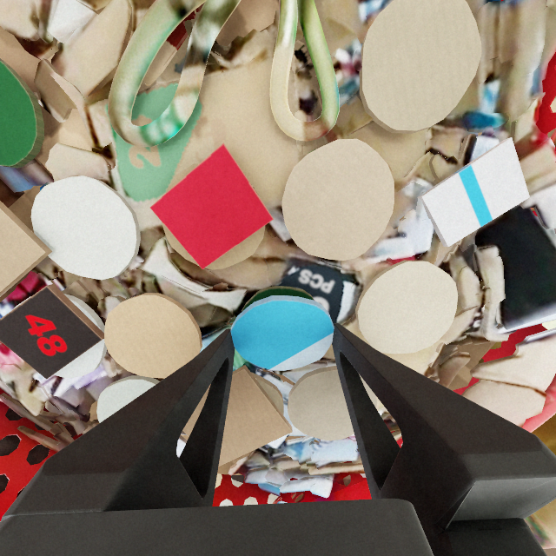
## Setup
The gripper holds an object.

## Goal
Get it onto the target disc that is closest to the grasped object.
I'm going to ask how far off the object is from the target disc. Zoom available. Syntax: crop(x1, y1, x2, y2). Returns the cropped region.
crop(210, 250, 370, 410)
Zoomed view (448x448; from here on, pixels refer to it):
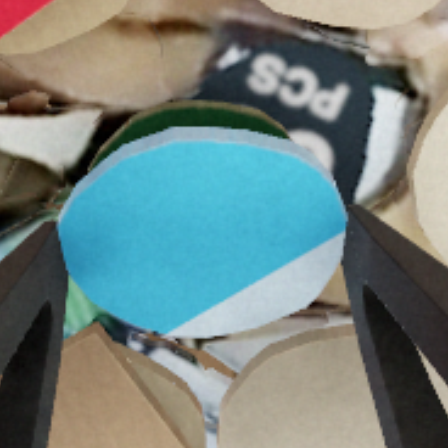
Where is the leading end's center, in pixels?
(203, 235)
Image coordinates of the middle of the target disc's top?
(201, 218)
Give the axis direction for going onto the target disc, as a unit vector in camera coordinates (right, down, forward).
[-0.02, -0.26, 0.96]
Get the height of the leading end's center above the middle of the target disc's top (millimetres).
8.1
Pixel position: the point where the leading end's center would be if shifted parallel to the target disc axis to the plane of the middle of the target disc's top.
(201, 215)
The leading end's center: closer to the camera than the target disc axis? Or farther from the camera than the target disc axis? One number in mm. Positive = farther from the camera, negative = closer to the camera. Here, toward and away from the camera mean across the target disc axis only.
-0.7
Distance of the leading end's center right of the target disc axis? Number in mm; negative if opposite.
0.1
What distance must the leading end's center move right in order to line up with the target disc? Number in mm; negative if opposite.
-0.1
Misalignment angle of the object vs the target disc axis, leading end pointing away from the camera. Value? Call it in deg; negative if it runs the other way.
-16
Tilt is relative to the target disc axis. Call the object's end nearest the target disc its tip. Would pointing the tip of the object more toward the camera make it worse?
Yes
